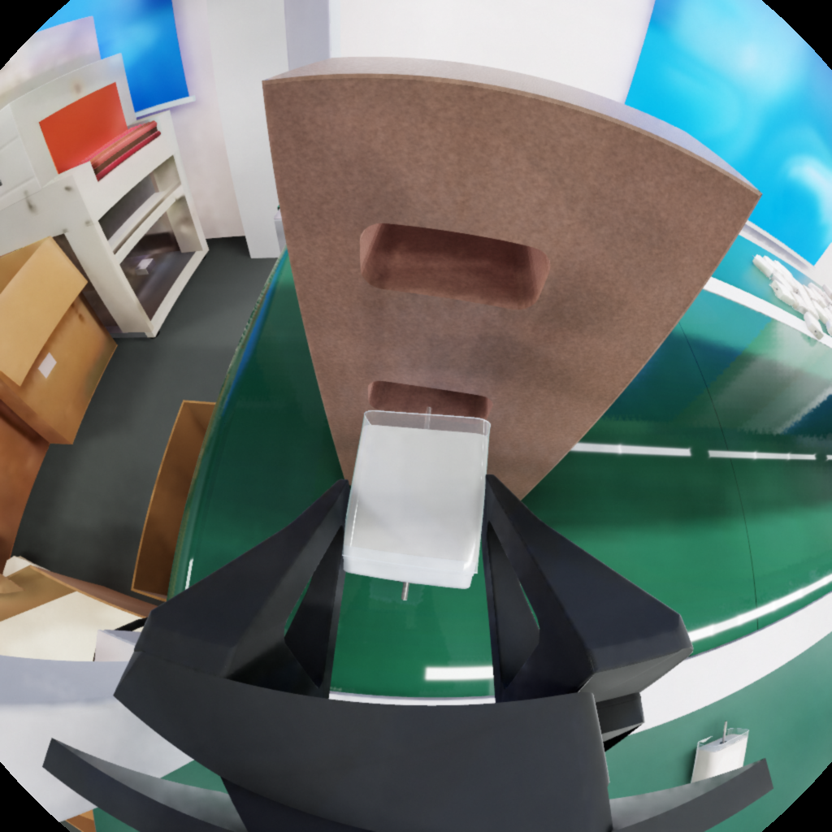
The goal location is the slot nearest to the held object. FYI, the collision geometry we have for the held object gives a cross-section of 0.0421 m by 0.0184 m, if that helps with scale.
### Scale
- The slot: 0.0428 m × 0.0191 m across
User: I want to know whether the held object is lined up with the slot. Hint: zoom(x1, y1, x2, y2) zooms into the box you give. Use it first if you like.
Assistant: zoom(300, 340, 610, 650)
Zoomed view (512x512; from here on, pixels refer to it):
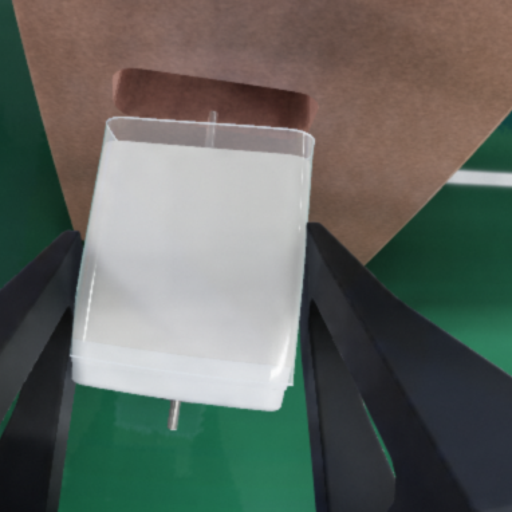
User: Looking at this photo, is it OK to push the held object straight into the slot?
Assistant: No. Tilt the held object's rear end 9° towards the camera, pivoting on its leading end. Turn it 10° clockwise, as seen from its rear end. Then guide it straight in.
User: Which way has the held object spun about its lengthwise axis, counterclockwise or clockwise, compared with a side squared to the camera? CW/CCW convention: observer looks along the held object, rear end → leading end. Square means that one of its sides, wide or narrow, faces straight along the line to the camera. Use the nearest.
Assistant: counterclockwise
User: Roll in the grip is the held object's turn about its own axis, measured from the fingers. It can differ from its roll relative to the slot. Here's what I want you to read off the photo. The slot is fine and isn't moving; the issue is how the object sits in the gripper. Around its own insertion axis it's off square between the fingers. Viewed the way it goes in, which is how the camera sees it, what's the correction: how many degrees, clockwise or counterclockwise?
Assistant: 7 degrees clockwise
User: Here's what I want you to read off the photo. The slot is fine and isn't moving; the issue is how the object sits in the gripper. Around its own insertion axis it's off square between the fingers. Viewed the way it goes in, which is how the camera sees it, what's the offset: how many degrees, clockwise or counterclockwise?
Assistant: 7 degrees counterclockwise
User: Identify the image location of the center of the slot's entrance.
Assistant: [213, 105]
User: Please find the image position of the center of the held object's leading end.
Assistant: [213, 111]
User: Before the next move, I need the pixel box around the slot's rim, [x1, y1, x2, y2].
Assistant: [112, 69, 318, 138]
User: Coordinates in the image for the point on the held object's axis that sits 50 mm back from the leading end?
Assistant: [181, 357]
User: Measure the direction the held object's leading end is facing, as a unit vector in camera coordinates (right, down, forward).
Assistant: [0.13, -0.92, 0.37]
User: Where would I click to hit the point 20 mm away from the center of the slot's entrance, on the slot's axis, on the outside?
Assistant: [202, 192]
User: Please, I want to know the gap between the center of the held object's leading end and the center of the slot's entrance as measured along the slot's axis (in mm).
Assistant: 1.5 mm
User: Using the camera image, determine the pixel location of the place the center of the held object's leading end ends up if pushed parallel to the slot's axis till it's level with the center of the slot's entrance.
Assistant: [214, 105]
